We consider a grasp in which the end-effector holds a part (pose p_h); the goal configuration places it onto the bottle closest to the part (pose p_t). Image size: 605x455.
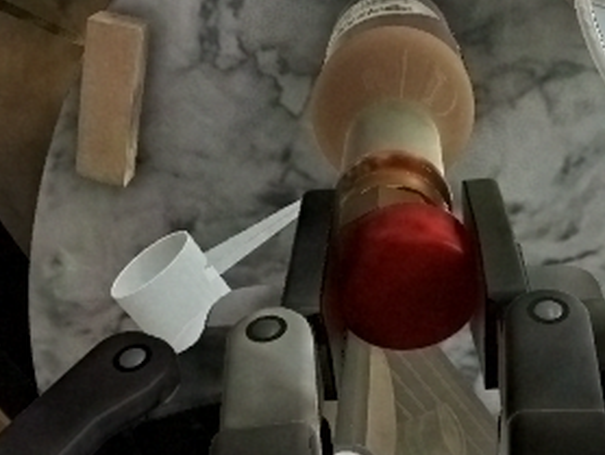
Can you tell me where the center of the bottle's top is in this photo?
[385, 257]

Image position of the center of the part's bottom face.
[404, 259]

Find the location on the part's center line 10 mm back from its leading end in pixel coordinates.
[404, 289]

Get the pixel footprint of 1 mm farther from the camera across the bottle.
4.5

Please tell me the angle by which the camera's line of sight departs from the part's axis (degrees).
32°

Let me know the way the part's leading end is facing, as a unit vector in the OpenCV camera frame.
[0.08, -0.44, 0.90]

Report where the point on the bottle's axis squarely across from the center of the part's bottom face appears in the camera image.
[385, 259]

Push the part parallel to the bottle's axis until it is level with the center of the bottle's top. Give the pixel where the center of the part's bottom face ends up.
[404, 258]

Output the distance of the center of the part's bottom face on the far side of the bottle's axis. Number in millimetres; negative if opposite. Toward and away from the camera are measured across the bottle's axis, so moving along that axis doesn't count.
0.1
